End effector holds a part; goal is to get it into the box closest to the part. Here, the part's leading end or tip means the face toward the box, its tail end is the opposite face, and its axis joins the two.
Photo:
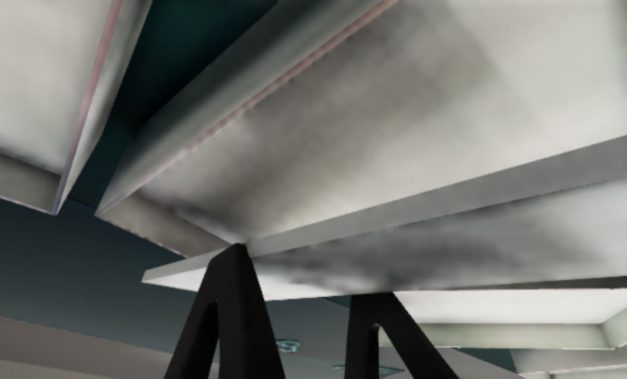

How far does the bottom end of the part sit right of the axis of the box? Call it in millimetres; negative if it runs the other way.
-10.5

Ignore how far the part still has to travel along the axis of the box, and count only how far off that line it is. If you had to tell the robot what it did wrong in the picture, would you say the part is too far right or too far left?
I'd say it's too far left.

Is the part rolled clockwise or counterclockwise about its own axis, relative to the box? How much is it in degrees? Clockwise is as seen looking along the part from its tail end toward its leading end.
6.4 degrees counterclockwise

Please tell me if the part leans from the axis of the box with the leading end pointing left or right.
Right

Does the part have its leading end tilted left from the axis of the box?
No

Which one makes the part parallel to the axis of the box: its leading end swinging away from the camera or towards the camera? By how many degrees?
12.9 degrees away

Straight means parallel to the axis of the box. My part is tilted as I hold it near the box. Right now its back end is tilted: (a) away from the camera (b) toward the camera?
a
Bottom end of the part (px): (327, 262)
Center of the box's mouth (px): (355, 205)
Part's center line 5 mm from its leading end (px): (326, 278)
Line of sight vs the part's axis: 77.0 degrees
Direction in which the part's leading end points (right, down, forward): [0.07, -0.91, 0.42]
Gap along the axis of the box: 23.3 mm
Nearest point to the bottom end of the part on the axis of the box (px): (360, 264)
